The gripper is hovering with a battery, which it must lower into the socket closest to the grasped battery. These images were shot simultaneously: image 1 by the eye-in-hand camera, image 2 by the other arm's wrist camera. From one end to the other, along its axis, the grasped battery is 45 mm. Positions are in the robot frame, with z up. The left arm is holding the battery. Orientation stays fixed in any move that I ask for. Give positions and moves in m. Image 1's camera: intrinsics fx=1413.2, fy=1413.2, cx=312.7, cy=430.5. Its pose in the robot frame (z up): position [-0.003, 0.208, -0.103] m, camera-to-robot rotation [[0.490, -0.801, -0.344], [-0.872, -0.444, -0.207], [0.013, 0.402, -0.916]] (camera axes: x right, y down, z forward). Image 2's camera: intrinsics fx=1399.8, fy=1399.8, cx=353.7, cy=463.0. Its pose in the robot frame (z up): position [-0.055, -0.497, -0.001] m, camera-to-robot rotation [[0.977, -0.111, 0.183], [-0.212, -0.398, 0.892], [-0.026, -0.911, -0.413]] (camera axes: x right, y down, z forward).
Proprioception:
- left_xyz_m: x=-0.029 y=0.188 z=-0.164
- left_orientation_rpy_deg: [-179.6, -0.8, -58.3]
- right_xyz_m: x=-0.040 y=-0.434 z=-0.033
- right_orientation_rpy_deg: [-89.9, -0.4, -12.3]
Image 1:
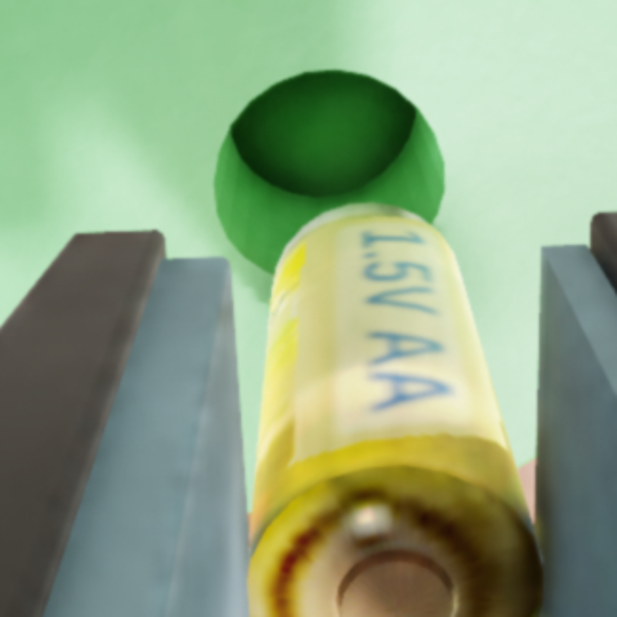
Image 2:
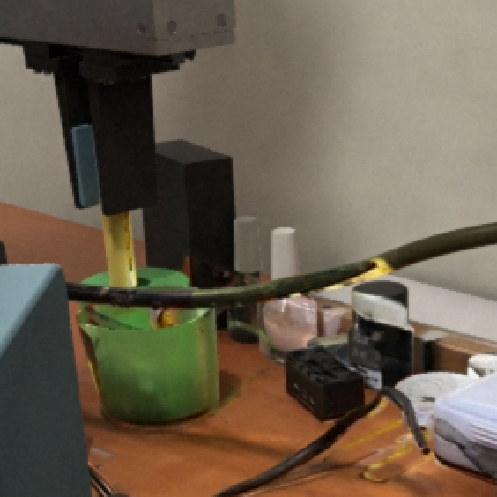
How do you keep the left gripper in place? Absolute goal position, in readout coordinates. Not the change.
x=-0.029 y=0.188 z=-0.164
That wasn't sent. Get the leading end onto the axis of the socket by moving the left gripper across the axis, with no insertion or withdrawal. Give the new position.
x=-0.024 y=0.194 z=-0.164
